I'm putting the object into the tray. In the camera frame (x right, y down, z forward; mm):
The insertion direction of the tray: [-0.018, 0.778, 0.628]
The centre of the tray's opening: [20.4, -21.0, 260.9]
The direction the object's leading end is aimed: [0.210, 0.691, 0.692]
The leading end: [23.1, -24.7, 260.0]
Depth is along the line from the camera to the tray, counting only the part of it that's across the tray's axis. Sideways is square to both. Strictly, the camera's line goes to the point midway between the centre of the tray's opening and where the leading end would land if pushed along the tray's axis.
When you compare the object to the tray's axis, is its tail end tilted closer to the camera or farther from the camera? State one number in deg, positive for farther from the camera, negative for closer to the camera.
-8

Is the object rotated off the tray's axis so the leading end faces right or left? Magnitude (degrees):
right, 12 degrees

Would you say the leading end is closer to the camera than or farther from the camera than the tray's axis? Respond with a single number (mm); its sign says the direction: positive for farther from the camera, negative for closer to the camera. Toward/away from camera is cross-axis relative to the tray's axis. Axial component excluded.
2

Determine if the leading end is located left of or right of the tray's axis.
right
